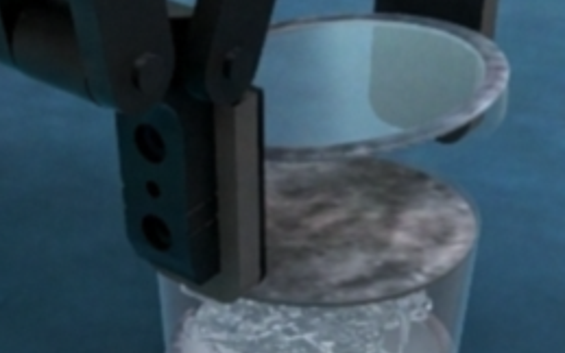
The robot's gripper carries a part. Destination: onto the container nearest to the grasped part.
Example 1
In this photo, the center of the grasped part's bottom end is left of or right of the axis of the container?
right
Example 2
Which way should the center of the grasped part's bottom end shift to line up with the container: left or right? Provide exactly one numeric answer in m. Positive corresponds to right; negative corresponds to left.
-0.0015
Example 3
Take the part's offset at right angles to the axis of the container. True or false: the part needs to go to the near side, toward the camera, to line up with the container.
True
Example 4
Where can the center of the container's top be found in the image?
(314, 219)
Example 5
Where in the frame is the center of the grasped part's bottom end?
(327, 110)
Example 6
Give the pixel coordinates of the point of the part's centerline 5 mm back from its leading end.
(325, 83)
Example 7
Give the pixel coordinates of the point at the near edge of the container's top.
(310, 305)
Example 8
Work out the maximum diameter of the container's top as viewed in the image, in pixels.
328
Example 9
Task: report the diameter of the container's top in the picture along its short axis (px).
155
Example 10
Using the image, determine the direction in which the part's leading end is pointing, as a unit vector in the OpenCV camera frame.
[0.14, 0.80, 0.58]
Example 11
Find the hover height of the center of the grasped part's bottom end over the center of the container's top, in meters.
0.0194
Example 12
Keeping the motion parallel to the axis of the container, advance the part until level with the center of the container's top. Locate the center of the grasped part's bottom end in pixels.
(323, 210)
